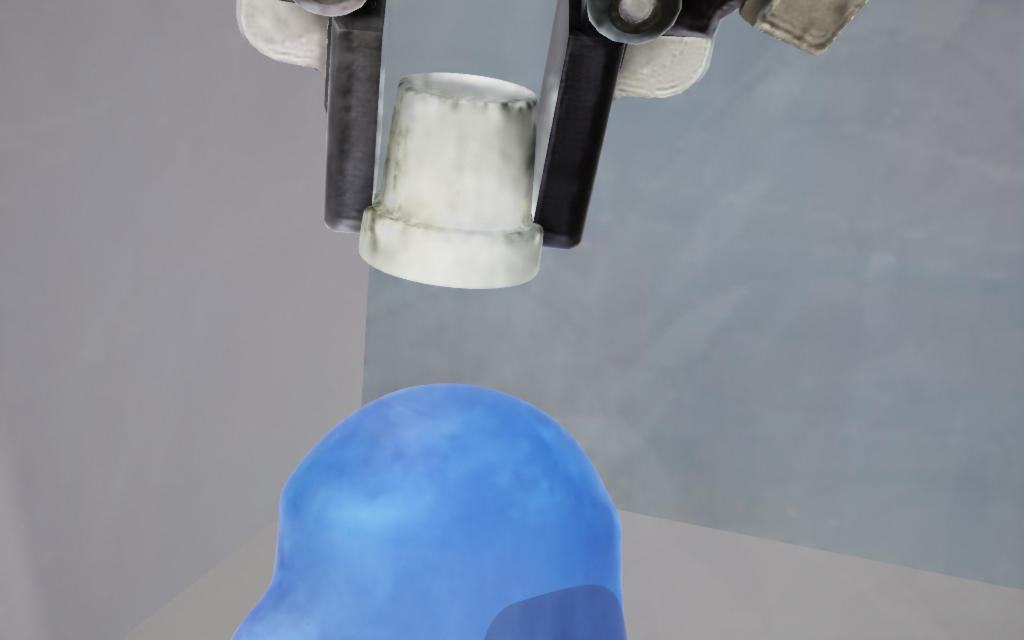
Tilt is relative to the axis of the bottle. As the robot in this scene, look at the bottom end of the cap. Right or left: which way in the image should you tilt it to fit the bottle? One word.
right
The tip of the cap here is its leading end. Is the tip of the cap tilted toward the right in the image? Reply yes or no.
no
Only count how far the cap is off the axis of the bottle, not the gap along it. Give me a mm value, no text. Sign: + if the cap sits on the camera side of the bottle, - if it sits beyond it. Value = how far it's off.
7.1
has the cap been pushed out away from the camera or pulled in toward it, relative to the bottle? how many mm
pulled in toward the camera, 7.1 mm
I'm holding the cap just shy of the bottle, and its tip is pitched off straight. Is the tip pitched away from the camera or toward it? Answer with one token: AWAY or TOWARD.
AWAY
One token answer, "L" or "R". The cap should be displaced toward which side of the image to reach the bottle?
R
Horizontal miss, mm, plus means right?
-0.8 mm
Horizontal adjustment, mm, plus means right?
0.8 mm
